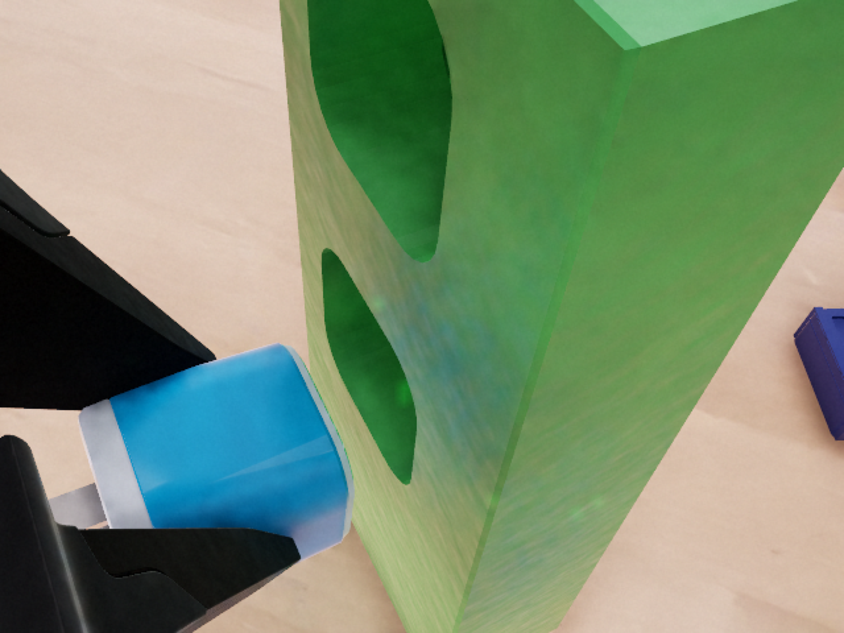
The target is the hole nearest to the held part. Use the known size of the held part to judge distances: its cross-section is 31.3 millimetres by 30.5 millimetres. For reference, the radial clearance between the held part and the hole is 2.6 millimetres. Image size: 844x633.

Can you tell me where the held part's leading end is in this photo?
(322,438)
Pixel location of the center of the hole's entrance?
(365,369)
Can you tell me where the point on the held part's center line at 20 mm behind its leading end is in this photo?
(205,483)
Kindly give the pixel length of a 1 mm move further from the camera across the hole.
1.4
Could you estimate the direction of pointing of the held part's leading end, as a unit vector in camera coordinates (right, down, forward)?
[0.89, -0.30, 0.35]
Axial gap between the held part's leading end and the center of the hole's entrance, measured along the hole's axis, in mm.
10.7 mm
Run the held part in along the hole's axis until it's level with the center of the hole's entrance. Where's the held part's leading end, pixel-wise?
(380,414)
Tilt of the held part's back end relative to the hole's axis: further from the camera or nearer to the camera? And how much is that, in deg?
nearer, 2 degrees
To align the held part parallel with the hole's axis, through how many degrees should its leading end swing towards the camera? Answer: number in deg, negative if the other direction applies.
2
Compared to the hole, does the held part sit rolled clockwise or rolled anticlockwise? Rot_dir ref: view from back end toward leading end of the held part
clockwise
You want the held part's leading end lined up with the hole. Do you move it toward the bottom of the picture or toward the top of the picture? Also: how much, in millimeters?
up, 8.0 mm
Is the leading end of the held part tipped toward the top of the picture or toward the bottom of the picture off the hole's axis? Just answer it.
down
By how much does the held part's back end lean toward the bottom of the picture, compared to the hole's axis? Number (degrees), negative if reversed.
-2
